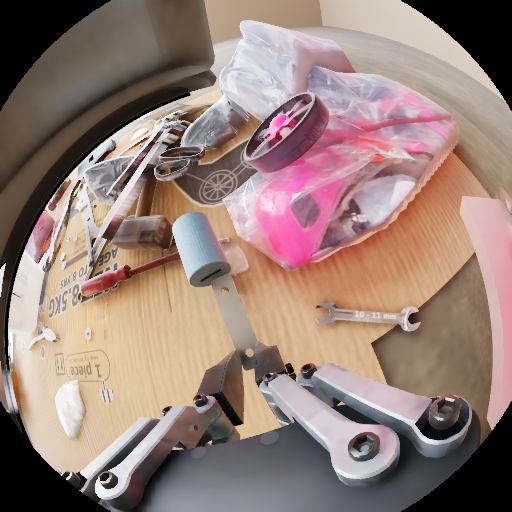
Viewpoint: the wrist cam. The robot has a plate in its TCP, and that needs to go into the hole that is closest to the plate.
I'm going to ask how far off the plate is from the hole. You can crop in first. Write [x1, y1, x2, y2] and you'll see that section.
[150, 260, 260, 370]
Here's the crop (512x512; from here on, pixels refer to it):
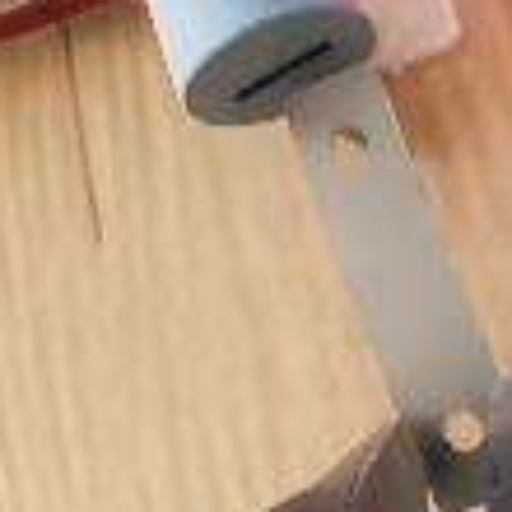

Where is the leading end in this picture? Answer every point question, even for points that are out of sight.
[325, 80]

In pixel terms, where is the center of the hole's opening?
[281, 72]

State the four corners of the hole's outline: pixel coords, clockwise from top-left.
[228, 96], [326, 39], [335, 47], [239, 102]

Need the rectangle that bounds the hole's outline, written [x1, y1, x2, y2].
[228, 39, 335, 102]

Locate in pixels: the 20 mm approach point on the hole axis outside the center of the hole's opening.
[330, 184]

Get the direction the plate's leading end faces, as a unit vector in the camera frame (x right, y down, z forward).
[-0.38, -0.85, 0.36]

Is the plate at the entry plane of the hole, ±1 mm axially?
No

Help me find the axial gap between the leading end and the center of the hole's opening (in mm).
3.5

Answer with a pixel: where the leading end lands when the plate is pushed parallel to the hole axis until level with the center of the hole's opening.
[317, 62]

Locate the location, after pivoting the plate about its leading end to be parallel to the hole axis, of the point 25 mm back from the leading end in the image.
[391, 222]

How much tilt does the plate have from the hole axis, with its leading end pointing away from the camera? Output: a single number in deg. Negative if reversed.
-6

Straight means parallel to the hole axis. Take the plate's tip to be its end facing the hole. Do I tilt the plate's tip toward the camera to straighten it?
No.

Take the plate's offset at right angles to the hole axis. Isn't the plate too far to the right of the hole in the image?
Yes

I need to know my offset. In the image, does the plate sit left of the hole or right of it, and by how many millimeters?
Right of it, 5.8 mm

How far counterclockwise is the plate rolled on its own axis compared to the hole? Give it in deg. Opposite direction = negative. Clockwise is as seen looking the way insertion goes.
-3

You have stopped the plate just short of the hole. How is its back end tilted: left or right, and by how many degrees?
Left, 4°

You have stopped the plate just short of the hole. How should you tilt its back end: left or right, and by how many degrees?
Right, 4°
